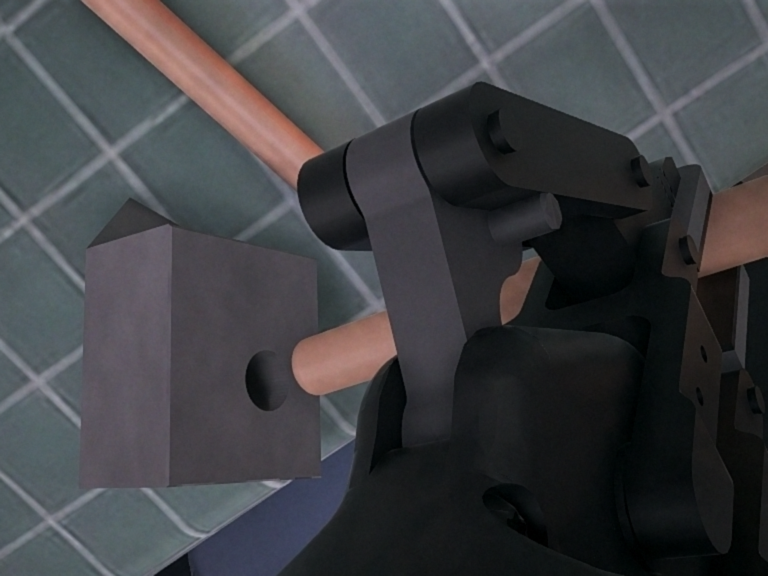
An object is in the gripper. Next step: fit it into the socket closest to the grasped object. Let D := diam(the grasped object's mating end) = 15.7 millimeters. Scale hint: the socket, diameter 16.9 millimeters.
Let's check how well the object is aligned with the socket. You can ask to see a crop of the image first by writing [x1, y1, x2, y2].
[230, 270, 410, 450]
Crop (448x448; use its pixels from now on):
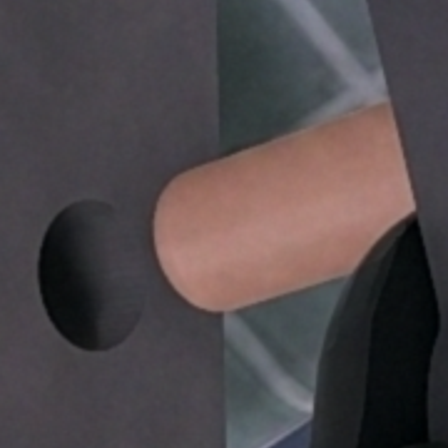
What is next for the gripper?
Tilt the object's tail end 9° down in the image and 7° toward the camera, pivoting on its leading end. Shift the object 1.7 mm down in the image and 2.2 mm toward the camera. Then guide it straight in.
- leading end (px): (186, 248)
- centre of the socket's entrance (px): (94, 275)
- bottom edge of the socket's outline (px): (102, 351)
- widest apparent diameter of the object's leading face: 133 px
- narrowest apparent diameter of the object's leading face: 77 px
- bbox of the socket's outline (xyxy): [37, 199, 147, 351]
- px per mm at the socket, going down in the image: 9.0
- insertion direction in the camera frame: [-0.79, 0.15, 0.60]
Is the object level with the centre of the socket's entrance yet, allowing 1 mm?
no
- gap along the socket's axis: 12.3 mm
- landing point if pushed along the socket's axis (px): (106, 258)
